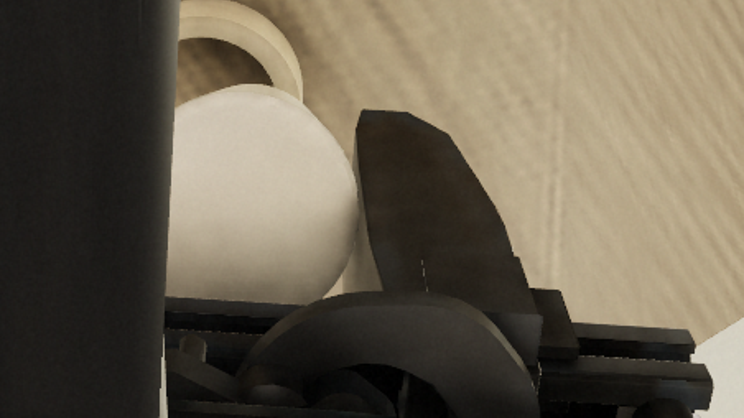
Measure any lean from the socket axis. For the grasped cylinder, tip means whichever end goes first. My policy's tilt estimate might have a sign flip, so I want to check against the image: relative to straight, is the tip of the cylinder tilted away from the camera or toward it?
The tip is tilted away from the camera.
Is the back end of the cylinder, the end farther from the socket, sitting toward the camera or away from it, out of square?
Toward the camera
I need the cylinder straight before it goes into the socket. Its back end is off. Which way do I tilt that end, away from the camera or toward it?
Away from the camera.
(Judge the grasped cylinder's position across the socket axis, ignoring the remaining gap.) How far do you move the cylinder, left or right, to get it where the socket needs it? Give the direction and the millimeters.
11.3 mm left
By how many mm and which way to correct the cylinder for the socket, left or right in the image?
11.3 mm left
